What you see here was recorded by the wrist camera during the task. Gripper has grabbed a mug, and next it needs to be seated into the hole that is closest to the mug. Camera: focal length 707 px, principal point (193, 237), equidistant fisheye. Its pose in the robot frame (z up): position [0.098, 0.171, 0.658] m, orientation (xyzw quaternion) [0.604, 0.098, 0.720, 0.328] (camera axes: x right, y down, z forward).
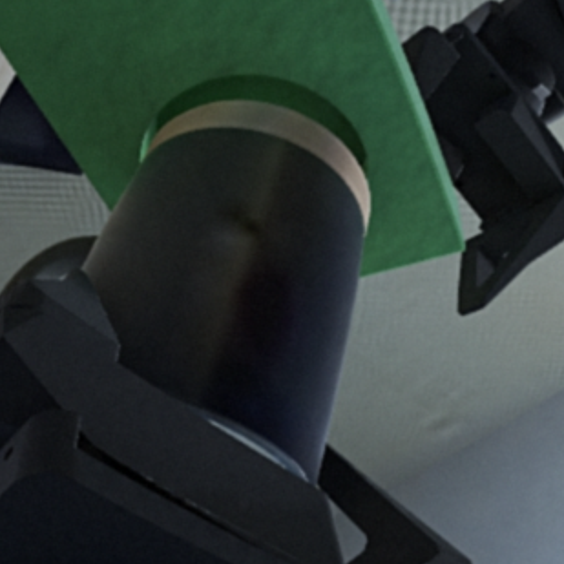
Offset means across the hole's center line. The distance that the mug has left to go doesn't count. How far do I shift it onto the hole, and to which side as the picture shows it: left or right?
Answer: 2.2 mm to the left
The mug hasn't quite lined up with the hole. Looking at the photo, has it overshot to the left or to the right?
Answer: It has overshot to the right.
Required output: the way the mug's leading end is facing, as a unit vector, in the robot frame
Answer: [0.83, 0.55, 0.01]
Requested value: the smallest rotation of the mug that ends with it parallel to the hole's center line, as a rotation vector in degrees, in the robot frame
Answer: [0, 1, -10]
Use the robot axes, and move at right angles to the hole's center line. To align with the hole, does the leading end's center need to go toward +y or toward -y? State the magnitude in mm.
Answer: -y, 3.2 mm
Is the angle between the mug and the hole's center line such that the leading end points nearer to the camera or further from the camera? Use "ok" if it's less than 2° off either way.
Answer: Nearer
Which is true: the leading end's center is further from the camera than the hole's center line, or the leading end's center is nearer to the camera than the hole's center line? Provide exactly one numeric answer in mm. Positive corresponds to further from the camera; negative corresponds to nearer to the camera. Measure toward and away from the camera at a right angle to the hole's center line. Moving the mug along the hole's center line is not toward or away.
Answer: -2.9
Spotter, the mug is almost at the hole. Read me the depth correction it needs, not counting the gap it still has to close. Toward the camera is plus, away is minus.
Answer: -2.9 mm
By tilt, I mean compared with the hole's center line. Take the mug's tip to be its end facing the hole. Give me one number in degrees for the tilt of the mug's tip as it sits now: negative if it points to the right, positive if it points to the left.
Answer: -5°
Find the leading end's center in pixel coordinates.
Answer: (256, 188)
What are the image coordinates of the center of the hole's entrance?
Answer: (252, 176)
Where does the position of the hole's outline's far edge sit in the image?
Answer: (235, 260)
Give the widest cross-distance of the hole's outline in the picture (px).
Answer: 230 px
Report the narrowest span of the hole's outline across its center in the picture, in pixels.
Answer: 185 px
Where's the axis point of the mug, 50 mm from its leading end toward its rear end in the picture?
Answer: (217, 302)
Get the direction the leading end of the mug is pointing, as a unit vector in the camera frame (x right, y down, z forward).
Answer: [0.29, -0.71, 0.64]
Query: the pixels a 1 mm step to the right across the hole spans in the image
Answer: 2.8
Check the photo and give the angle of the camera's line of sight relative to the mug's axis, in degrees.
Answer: 45°
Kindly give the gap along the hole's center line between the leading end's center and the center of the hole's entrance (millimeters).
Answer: 10.0 mm
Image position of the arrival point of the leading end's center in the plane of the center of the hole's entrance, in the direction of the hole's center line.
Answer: (260, 171)
